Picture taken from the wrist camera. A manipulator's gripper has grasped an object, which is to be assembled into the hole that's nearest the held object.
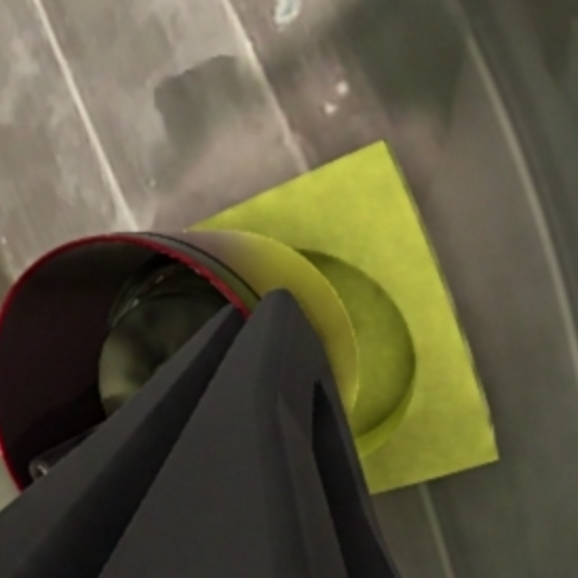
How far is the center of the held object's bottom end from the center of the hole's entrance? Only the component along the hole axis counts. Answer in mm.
20.6 mm
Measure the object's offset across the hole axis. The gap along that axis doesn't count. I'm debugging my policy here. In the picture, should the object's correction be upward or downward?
Downward
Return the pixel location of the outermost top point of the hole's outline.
(300, 248)
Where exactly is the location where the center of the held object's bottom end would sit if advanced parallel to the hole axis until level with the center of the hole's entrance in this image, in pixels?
(252, 336)
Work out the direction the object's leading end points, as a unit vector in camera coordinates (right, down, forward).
[0.41, -0.13, 0.90]
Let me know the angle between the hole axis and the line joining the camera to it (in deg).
26°
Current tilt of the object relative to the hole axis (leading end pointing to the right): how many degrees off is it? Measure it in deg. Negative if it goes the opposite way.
4
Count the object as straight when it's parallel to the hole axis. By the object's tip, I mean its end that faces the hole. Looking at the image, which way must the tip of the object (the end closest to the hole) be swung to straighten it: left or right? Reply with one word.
left
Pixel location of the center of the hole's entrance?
(294, 367)
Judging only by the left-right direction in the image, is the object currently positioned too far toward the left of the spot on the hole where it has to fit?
Yes
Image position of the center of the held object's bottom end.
(229, 363)
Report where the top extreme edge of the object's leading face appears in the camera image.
(237, 230)
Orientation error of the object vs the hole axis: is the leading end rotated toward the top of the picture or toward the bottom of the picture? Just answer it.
down
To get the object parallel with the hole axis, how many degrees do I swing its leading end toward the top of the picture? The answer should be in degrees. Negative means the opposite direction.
8
